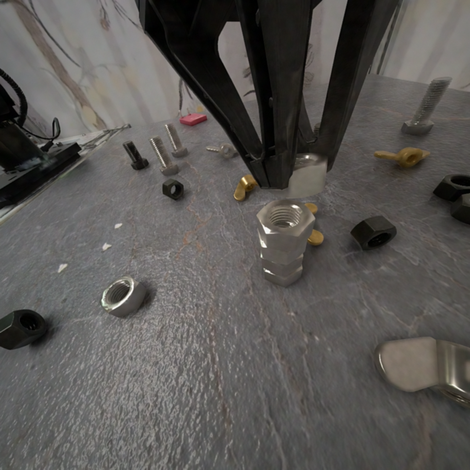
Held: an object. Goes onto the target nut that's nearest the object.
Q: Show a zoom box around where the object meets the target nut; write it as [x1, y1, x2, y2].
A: [230, 130, 360, 260]
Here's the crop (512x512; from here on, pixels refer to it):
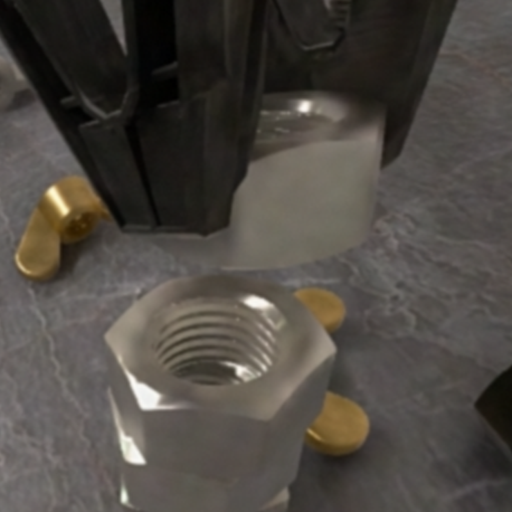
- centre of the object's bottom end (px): (261, 230)
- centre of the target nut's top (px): (215, 332)
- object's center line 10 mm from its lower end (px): (262, 145)
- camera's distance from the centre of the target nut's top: 8.3 cm
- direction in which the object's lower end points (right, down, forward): [0.18, 0.81, 0.56]
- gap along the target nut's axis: 0.61 cm
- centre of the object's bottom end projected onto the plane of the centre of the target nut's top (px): (257, 271)
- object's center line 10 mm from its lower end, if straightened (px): (269, 152)

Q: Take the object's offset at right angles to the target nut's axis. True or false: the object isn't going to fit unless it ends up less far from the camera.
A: True

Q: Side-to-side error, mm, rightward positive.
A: 4.4 mm

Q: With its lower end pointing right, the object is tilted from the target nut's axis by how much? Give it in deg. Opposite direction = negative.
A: 4

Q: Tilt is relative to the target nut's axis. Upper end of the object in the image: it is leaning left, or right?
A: left

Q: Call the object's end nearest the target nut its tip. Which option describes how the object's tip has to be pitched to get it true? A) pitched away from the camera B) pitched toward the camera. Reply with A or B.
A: A

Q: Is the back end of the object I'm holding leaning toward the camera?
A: No.
